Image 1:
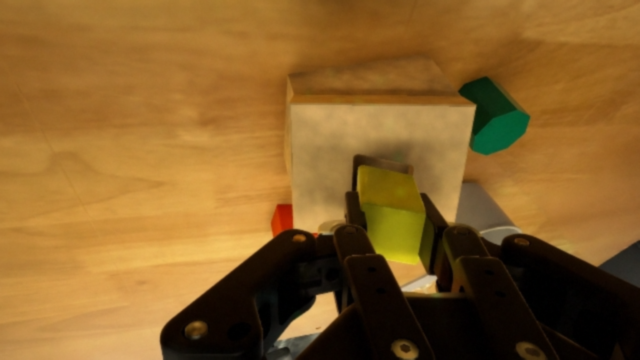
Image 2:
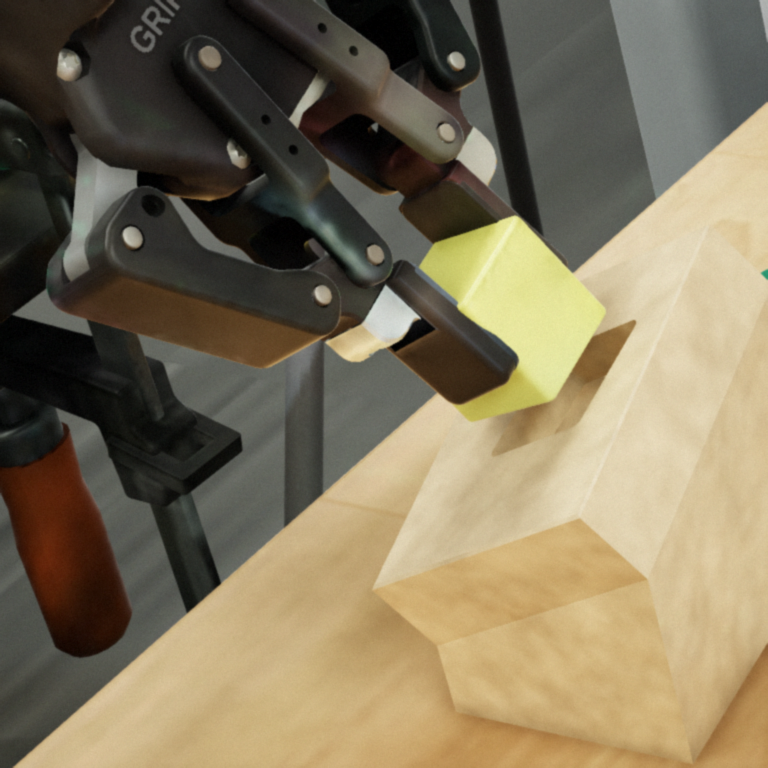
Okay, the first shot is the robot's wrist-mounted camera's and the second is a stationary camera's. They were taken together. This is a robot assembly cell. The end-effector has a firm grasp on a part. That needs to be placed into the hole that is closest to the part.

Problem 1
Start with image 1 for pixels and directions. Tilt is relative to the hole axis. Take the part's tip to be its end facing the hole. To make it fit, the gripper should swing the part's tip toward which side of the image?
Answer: Left
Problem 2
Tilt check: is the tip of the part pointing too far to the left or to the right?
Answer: right
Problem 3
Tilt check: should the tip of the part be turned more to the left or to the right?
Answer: left
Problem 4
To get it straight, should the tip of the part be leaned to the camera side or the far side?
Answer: Lean it 5° to the far side.
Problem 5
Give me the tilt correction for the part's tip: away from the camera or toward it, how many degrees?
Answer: Away from the camera, 5°
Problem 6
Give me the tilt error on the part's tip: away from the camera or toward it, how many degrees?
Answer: Toward the camera, 5°
